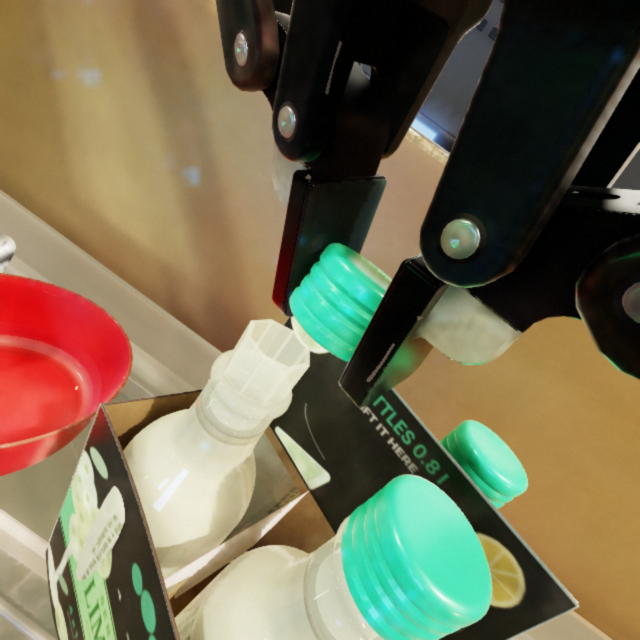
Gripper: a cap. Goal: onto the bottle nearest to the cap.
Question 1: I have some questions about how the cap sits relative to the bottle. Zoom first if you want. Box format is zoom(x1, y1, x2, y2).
zoom(200, 260, 460, 520)
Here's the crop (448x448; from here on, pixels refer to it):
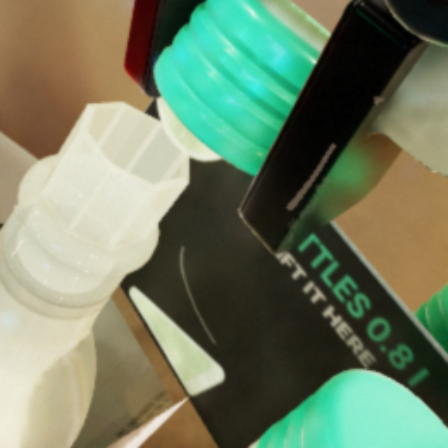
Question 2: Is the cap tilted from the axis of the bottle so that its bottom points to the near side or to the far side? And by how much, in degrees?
5 deg to the near side
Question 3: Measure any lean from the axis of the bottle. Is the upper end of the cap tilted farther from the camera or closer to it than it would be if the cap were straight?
farther
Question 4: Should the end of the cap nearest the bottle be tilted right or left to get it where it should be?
right
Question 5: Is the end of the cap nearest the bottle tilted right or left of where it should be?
left
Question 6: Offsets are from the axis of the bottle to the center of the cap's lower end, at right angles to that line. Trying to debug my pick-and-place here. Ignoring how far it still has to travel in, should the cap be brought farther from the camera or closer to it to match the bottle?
Farther
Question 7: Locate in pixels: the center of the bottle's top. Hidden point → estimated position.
(138, 143)
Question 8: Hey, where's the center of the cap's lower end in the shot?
(225, 119)
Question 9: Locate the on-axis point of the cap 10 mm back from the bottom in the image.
(268, 66)
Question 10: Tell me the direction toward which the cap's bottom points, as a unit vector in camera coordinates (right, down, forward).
[-0.58, 0.74, 0.34]
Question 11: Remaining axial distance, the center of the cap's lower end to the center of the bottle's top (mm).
14 mm
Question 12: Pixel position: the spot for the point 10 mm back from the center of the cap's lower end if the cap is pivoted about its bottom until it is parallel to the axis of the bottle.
(265, 66)
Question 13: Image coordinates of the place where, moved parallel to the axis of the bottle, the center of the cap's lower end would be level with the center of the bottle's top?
(177, 183)
